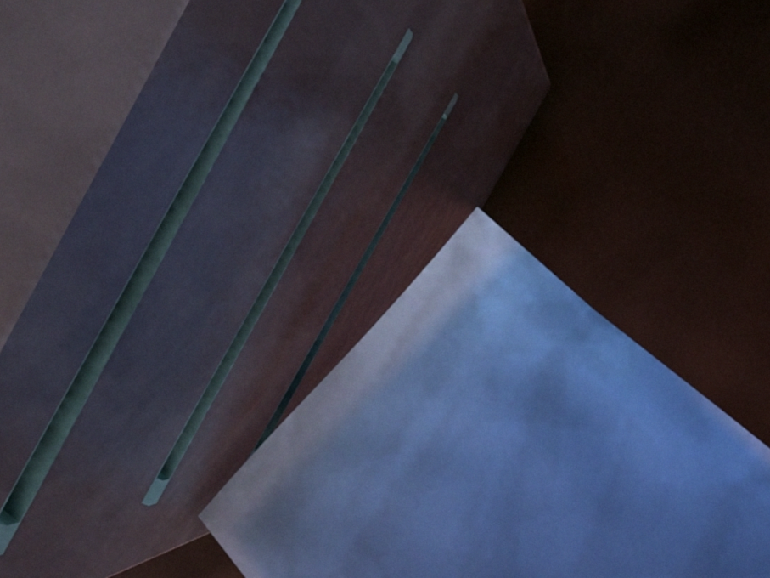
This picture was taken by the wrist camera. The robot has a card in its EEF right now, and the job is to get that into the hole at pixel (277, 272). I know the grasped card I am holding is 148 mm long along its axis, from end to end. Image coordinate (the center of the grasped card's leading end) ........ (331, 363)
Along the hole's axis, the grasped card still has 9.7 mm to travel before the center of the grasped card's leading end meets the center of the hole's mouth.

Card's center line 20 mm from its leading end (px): (411, 454)
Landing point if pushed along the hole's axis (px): (285, 333)
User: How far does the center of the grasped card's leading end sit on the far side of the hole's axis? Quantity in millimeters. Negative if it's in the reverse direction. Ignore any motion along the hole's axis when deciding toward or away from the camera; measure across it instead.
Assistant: 18
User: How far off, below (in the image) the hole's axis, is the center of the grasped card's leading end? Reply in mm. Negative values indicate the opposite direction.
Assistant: 8
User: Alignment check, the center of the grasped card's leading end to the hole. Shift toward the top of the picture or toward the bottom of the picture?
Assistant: Up
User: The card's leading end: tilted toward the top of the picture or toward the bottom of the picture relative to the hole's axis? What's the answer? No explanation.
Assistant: Up
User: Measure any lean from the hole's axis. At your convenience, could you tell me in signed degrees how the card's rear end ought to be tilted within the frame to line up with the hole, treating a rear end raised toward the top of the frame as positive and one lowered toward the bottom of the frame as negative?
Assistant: +15°
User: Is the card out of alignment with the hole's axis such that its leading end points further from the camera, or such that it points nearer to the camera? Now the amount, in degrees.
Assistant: 2 deg further
